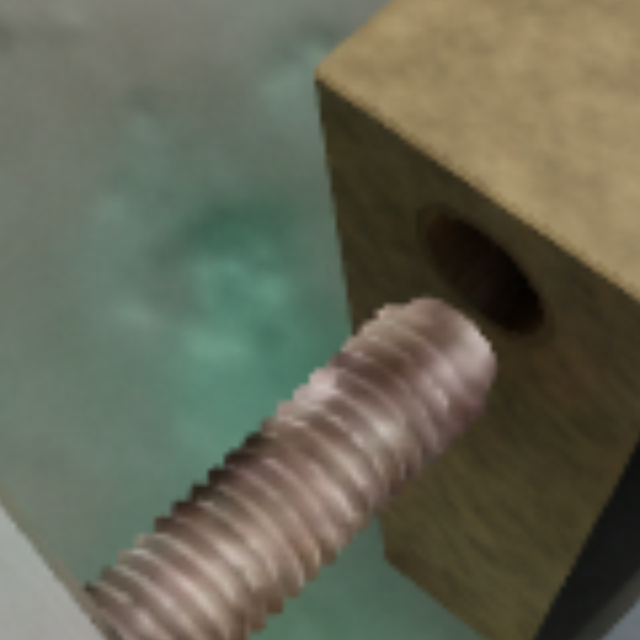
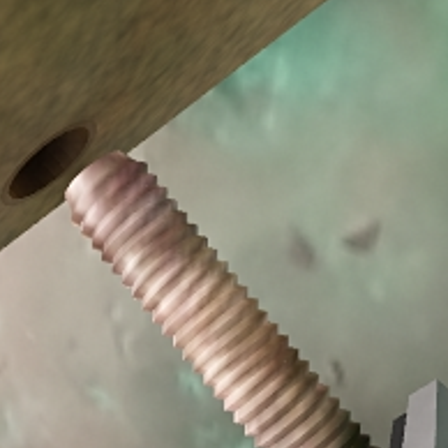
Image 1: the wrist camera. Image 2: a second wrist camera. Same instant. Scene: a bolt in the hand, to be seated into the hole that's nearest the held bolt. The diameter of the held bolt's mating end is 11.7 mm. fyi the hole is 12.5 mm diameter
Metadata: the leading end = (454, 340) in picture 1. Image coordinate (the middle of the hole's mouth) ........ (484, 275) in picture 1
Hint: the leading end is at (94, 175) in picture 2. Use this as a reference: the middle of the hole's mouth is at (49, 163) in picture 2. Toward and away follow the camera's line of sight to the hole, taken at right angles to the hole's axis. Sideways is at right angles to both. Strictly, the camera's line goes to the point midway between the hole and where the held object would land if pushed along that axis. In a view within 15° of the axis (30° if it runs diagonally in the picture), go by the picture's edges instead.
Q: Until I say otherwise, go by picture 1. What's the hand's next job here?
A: Tilt the bolt's tail end 3.1° farther from the camera, pivoting on its leading end. Move the bolt 0.002 m up in the image and 0.002 m closer to the camera. Then push it straight in.
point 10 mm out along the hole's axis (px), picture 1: (399, 357)
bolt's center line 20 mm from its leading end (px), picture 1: (283, 504)
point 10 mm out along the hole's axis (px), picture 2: (104, 225)
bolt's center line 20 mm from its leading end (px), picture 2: (198, 302)
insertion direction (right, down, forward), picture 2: [-0.67, -0.75, -0.02]
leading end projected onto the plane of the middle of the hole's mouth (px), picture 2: (68, 146)
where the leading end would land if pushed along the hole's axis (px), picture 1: (493, 302)
